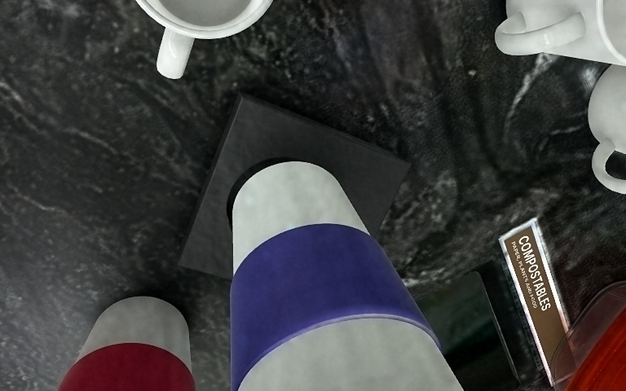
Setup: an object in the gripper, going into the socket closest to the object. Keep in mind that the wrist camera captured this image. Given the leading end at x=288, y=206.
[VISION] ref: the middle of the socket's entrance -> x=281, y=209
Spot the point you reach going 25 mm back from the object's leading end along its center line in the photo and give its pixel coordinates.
x=296, y=233
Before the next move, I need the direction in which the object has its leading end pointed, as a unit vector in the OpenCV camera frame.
[-0.21, -0.59, 0.78]
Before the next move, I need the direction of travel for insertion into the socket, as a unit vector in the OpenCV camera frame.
[-0.20, -0.34, 0.92]
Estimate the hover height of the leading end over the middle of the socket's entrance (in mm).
23.6 mm
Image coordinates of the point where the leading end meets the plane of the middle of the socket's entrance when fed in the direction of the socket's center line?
x=282, y=192
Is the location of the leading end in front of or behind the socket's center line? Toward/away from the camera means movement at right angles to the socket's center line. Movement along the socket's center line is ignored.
In front
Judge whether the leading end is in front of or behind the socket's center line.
In front
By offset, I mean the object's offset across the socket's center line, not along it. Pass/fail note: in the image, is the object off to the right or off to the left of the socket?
Off to the right
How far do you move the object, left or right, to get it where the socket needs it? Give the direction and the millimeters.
4.8 mm left
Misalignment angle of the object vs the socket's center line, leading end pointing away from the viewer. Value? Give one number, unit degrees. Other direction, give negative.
-16
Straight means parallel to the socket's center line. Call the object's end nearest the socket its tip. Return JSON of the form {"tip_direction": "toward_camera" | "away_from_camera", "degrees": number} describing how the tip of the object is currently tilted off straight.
{"tip_direction": "toward_camera", "degrees": 16}
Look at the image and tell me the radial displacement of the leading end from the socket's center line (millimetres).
11.1 mm
